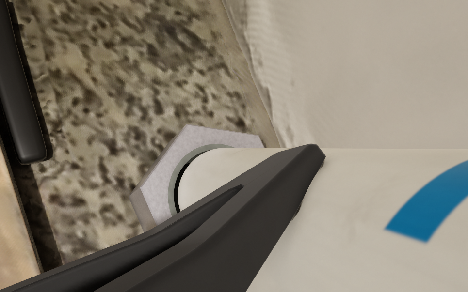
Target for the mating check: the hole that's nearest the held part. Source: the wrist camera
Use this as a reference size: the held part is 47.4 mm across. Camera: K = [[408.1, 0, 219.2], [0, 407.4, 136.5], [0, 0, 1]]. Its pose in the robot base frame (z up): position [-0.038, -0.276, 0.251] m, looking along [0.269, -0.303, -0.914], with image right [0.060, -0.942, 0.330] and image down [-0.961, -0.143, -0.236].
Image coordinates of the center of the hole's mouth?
(220, 195)
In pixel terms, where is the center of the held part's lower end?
(224, 194)
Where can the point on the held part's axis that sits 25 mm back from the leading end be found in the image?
(236, 200)
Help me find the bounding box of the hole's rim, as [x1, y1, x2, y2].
[174, 149, 263, 244]
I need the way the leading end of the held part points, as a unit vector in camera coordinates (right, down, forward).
[-0.20, 0.02, 0.98]
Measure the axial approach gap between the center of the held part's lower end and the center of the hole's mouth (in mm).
6.5 mm
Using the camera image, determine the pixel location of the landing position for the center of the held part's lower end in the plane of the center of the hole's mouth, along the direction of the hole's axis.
(220, 195)
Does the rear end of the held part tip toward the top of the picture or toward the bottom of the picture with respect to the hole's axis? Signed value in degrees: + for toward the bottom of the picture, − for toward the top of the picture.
+10
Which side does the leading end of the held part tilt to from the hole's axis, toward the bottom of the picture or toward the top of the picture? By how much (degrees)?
Up, 10 deg
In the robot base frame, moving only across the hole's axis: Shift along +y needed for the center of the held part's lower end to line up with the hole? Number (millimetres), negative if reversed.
+0.2
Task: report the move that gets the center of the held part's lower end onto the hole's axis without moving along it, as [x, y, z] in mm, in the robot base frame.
[0.1, 0.2, 0.0]
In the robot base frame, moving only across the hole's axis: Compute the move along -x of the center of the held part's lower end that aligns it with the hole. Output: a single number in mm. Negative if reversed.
-0.1
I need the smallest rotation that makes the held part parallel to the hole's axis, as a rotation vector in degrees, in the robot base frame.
[6, 13, 0]
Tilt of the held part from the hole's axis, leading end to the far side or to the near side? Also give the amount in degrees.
Far side, 11 deg
